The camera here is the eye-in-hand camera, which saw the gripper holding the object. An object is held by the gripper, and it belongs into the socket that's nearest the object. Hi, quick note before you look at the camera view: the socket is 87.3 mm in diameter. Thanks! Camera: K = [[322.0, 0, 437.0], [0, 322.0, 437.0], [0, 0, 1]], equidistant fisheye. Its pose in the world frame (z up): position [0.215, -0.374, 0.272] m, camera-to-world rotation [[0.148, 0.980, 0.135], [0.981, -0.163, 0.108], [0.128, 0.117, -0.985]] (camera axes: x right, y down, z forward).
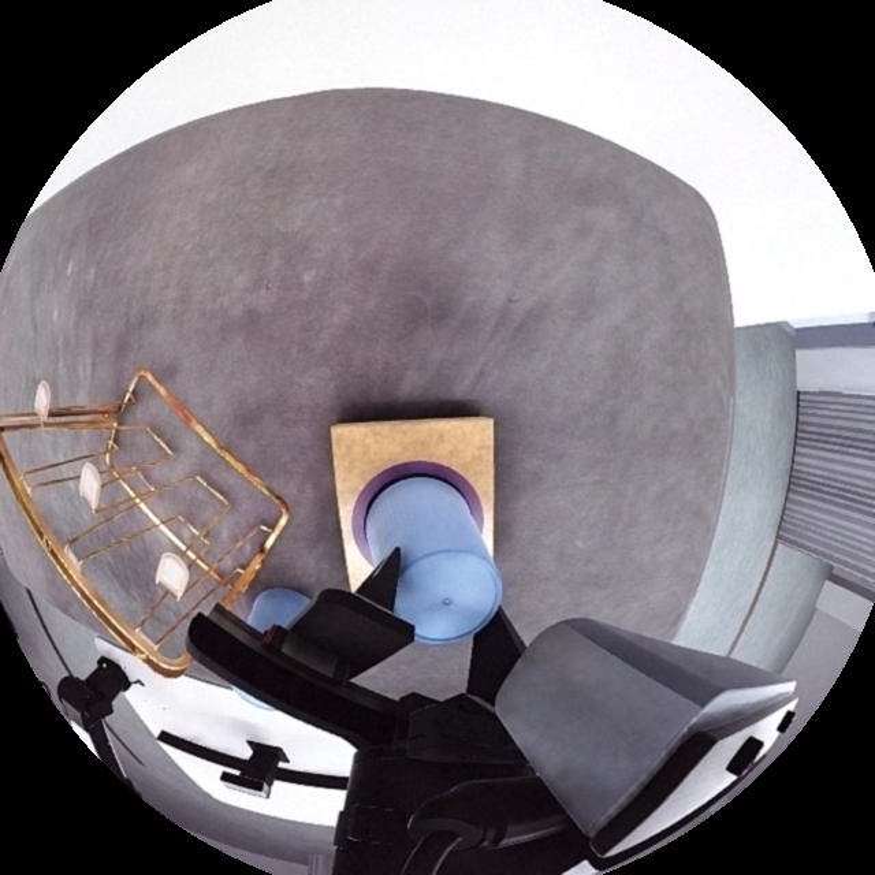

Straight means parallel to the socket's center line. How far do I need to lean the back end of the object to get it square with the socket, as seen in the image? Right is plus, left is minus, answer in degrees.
-3°

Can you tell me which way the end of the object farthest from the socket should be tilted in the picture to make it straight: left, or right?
Left

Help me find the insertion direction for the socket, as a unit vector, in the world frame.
[0.00, 0.00, -1.00]

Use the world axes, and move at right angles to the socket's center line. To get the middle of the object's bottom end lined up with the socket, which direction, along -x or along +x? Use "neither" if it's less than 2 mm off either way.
neither

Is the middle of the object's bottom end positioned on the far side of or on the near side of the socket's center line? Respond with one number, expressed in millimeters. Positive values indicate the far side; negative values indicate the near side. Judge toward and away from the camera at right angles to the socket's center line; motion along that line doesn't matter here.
1.0

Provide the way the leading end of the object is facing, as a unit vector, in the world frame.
[0.05, -0.05, -1.00]

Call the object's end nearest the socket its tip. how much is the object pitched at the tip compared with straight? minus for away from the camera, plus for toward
-3°

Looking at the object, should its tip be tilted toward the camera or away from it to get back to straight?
toward
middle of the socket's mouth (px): [418, 526]
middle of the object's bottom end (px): [419, 529]
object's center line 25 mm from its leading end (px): [424, 540]
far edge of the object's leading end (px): [429, 574]
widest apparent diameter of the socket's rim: 109 px
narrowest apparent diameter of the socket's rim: 99 px
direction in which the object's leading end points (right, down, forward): [-0.17, -0.06, 0.98]
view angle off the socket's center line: 23°

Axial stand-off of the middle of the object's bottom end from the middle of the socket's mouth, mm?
Unclear from this far: roughly 0 to 14 mm. A closer look would settle it.
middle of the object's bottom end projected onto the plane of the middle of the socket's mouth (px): [419, 527]
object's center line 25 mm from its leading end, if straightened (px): [422, 542]
